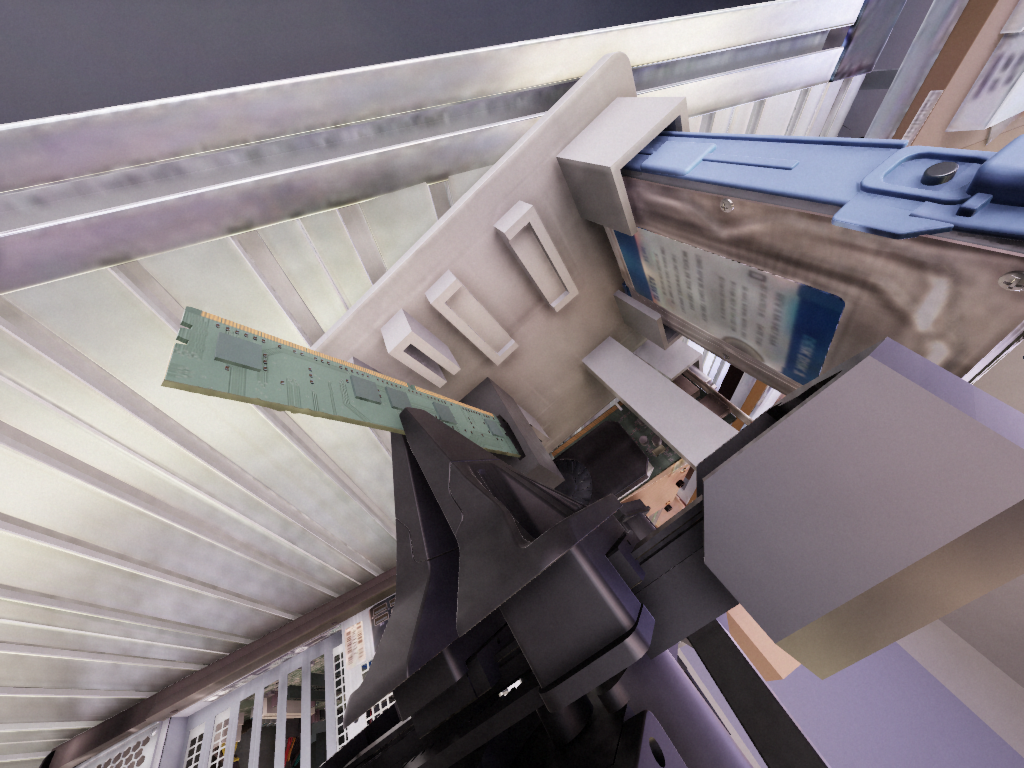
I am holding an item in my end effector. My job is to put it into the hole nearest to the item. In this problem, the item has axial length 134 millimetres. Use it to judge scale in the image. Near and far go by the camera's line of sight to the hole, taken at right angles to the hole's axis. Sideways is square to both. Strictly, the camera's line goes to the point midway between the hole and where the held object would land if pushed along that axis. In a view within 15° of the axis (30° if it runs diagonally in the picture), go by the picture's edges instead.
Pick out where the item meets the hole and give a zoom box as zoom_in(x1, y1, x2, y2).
zoom_in(380, 300, 610, 530)
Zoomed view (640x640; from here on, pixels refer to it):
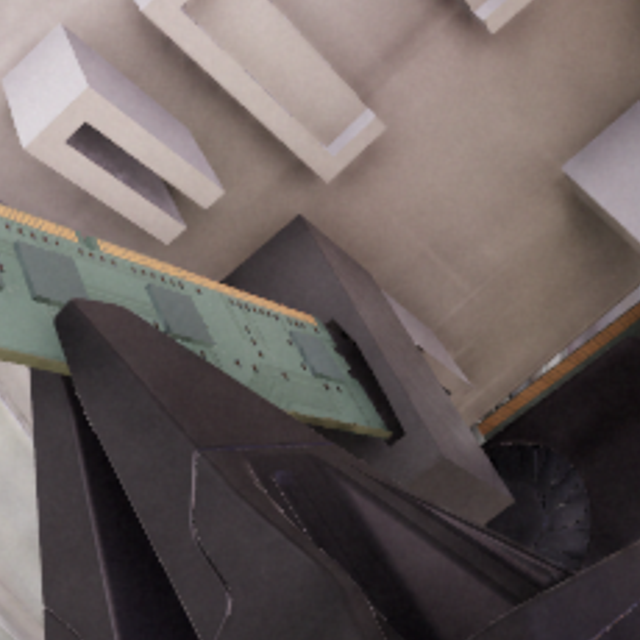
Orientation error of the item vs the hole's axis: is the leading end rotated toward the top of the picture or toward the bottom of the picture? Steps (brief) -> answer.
Leading end at (353, 375)
50 mm back along its center line: (168, 322)
If it were straight, that would be at (189, 267)
The difference has a component of 57.2 px toward the bottom of the picture
At about 6.4 px/mm, that's 57.2 / 6.4 = 8.9 mm
Its back end leans asin(8.9 / 50) = 10° that way, so its leading end points toward the top of the picture
=> Up
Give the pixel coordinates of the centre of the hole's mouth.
(359, 378)
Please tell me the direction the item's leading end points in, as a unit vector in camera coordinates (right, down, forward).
[0.57, 0.29, 0.77]
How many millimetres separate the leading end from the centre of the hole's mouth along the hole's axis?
2.2 mm
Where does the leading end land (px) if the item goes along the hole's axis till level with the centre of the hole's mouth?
(358, 379)
